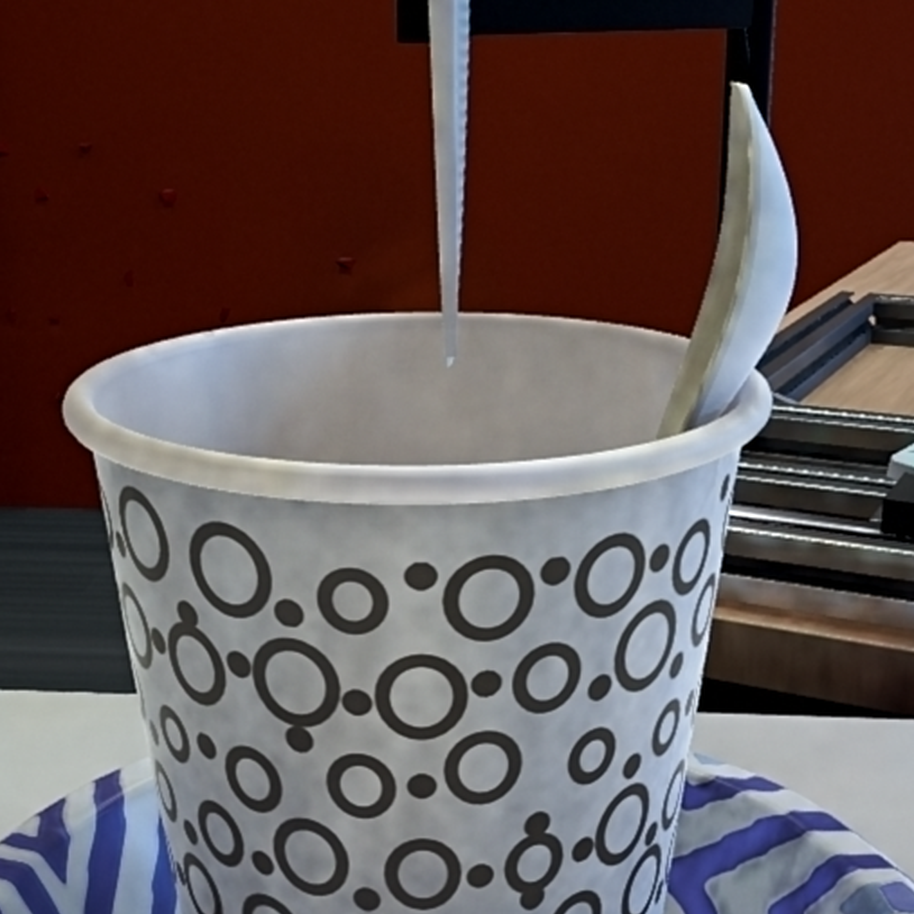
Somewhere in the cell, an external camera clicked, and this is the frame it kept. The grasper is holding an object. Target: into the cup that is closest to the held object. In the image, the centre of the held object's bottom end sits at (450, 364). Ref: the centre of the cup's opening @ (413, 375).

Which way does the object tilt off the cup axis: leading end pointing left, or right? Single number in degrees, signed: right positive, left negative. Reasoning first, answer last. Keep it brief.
Leading end at (450, 364)
30 mm back along its center line: (444, 123)
If it were straight, that would be at (449, 124)
The difference has a component of 4.8 px left
At about 8.17 px/mm, that's 4.8 / 8.17 = 0.6 mm
Its tail end leans asin(0.6 / 30) = 1° that way, so its leading end points right
Answer: 1
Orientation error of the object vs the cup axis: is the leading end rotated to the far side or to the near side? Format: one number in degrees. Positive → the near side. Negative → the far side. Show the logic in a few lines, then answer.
If it were straight, the object would be seen about 78° from end-on
It's seen about 79° from end-on
Its tail end leans 79 - 78 = 1° to the far side, so its leading end points to the near side
Answer: 1
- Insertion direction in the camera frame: [0.01, 0.96, 0.29]
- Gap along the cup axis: 1.5 mm
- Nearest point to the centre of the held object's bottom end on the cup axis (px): (412, 364)
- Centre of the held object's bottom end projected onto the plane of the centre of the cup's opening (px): (450, 375)
